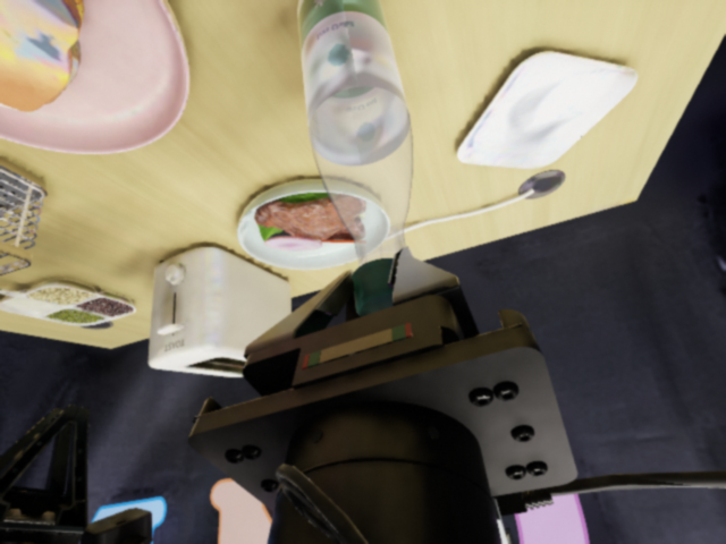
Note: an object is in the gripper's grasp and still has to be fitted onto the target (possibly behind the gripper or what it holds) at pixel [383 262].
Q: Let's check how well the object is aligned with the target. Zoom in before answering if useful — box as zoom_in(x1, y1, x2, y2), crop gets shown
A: zoom_in(330, 220, 450, 340)
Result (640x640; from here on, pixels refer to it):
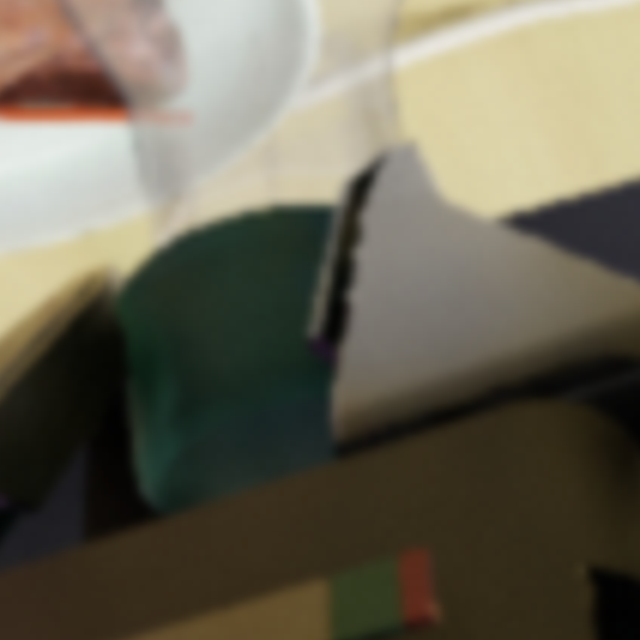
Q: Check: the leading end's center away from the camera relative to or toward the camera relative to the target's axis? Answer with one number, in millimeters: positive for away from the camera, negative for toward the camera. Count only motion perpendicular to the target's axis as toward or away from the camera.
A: 0.1
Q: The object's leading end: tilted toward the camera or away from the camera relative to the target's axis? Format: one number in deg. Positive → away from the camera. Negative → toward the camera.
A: 11
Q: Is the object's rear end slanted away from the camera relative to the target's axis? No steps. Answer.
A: no
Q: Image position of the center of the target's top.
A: [283, 225]
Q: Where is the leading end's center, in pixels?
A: [280, 307]
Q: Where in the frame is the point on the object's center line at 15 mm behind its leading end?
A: [302, 443]
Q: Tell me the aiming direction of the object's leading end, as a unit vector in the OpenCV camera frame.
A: [-0.10, -0.81, 0.58]
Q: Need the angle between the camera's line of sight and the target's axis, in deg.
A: 65°
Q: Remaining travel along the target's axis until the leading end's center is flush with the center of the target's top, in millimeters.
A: 8.4 mm
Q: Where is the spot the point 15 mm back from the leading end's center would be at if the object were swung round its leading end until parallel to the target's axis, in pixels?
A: [305, 456]
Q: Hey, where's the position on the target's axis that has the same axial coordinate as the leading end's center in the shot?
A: [297, 304]
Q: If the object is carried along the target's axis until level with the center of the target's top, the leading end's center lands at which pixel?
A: [266, 229]
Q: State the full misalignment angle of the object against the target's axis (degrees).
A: 11°
